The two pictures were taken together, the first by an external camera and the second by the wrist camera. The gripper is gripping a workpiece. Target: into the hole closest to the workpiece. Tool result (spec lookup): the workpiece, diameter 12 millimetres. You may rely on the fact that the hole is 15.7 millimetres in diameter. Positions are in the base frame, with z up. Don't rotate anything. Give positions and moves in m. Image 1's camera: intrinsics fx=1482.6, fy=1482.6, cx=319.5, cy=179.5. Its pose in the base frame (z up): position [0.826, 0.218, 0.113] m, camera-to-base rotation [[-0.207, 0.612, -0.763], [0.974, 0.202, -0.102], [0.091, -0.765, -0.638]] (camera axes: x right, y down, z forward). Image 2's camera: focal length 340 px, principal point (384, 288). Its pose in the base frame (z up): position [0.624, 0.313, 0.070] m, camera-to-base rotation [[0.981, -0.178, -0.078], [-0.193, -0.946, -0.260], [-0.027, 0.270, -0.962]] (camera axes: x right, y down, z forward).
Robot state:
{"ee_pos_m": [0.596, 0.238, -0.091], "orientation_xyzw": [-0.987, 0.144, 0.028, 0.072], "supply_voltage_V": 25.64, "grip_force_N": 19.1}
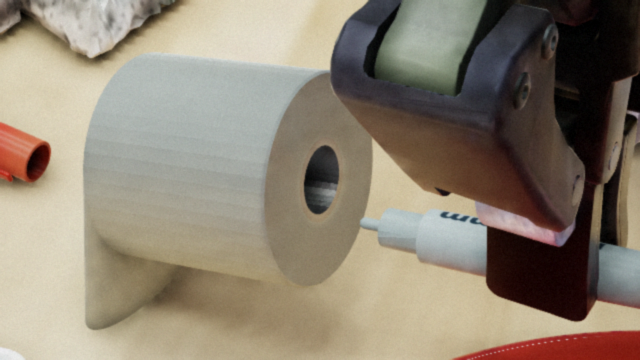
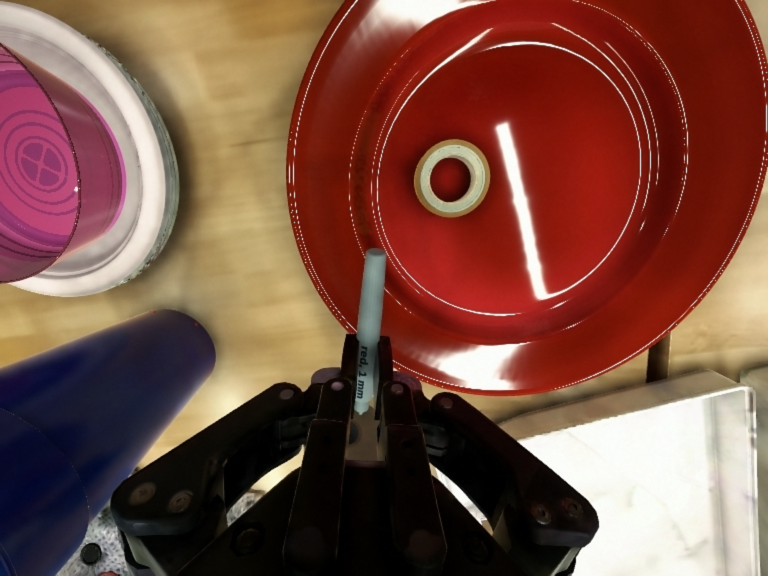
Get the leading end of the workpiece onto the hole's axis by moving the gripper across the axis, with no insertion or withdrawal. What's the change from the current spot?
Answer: [-0.008, 0.001, 0.004]
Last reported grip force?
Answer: 19.1 N
